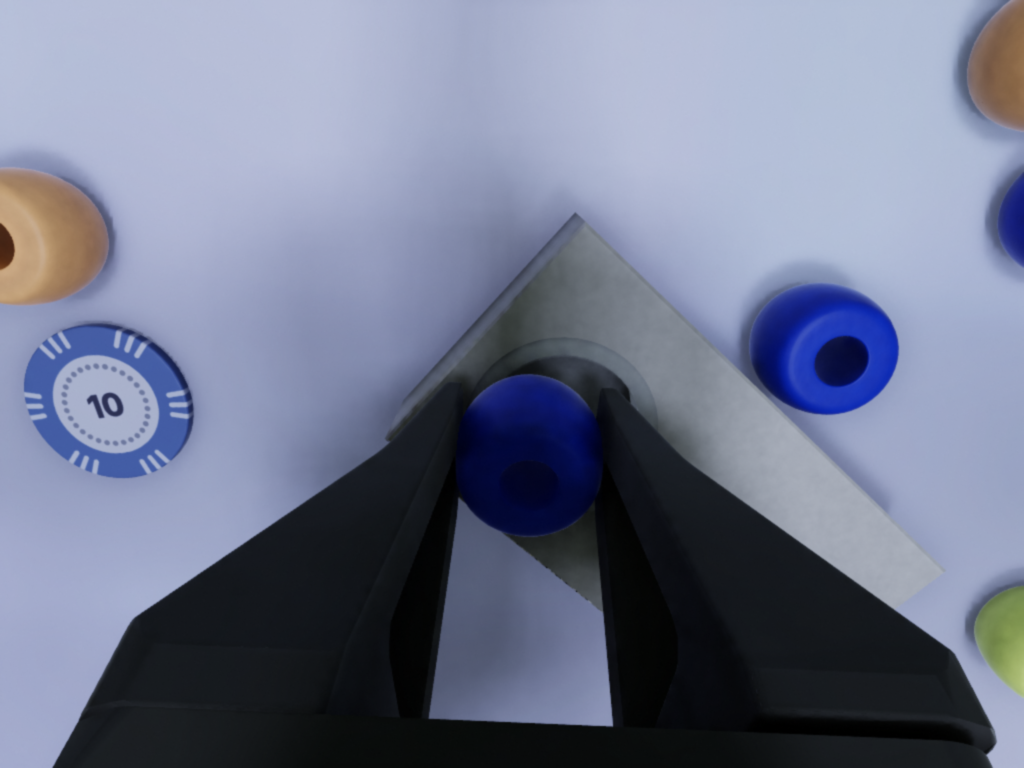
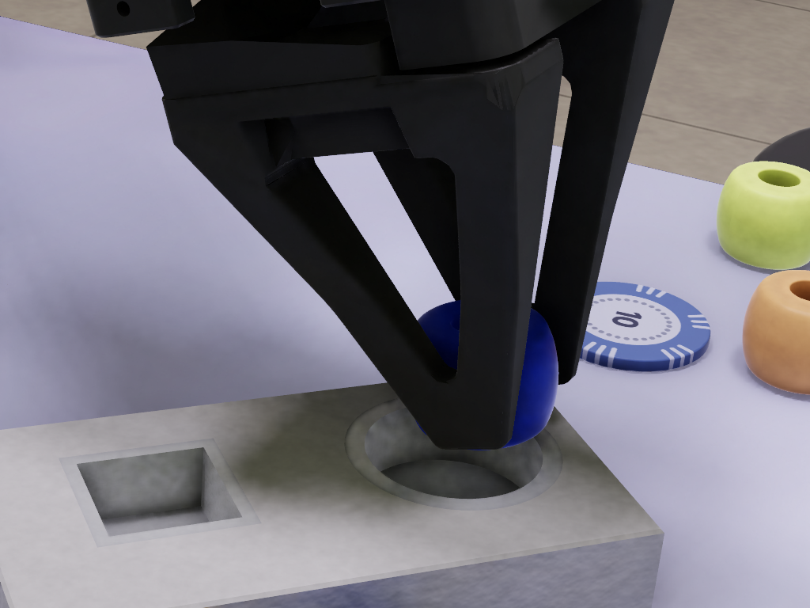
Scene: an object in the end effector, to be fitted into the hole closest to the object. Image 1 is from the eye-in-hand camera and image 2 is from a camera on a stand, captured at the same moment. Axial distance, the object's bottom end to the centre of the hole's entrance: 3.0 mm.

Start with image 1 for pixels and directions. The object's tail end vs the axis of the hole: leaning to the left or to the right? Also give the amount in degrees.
left, 1 deg
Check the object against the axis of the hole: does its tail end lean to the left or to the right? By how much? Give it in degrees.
left, 1 deg
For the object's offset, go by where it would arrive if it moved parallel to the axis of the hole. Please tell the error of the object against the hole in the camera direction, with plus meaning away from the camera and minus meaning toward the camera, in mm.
-3.3 mm
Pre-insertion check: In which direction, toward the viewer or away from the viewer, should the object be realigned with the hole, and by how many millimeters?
Away from the viewer, 3.3 mm
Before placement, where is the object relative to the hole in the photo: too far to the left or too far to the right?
It's too far to the left.
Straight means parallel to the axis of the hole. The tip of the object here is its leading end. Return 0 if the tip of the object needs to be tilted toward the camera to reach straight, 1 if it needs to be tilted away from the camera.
1
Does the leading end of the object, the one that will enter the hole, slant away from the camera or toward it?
toward
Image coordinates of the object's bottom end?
(528, 425)
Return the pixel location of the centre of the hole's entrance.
(560, 431)
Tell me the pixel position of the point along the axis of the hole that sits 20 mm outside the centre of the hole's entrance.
(567, 474)
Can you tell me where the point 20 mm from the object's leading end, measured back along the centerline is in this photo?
(528, 482)
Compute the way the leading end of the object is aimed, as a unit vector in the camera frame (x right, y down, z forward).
[0.02, -0.46, 0.89]
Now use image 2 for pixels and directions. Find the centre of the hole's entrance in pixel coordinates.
(453, 449)
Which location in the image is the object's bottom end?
(482, 424)
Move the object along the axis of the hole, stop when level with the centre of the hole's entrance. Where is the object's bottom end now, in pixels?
(481, 437)
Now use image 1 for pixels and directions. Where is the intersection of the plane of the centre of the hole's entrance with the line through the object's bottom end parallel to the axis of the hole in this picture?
(528, 419)
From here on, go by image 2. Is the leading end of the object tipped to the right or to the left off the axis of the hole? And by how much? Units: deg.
right, 8 deg
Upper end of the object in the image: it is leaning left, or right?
left
